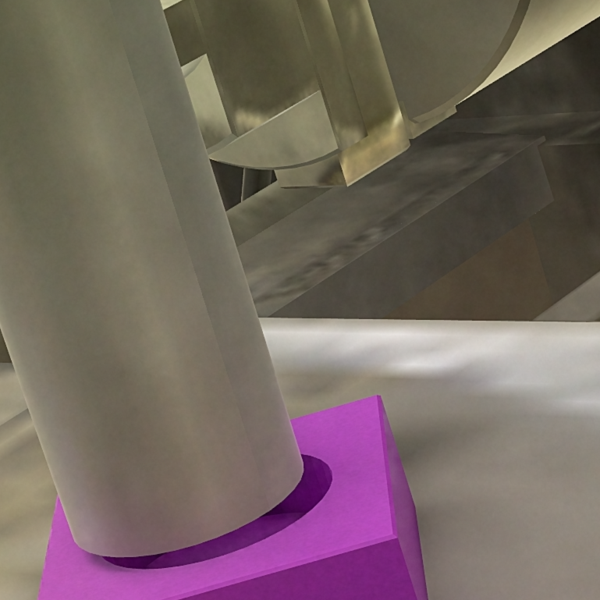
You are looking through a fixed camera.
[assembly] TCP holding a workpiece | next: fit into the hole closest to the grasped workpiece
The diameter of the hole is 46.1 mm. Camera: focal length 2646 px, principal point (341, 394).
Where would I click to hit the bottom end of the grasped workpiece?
(187, 498)
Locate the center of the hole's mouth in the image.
(214, 509)
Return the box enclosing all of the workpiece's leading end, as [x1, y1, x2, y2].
[72, 443, 303, 557]
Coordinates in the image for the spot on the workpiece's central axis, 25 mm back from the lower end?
(148, 378)
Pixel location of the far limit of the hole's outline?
(200, 468)
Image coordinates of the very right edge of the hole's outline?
(331, 469)
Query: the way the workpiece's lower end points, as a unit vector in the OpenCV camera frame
[0.27, 0.90, 0.35]
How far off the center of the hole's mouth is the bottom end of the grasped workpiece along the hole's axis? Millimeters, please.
3.3 mm
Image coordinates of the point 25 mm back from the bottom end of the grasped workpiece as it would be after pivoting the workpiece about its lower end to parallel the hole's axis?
(146, 378)
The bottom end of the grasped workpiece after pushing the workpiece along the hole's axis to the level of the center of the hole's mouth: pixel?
(193, 513)
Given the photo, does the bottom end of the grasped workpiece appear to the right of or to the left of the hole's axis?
left
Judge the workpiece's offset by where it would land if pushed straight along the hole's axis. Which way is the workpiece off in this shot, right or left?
It's off to the left.
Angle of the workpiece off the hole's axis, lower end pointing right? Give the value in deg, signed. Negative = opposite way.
-1
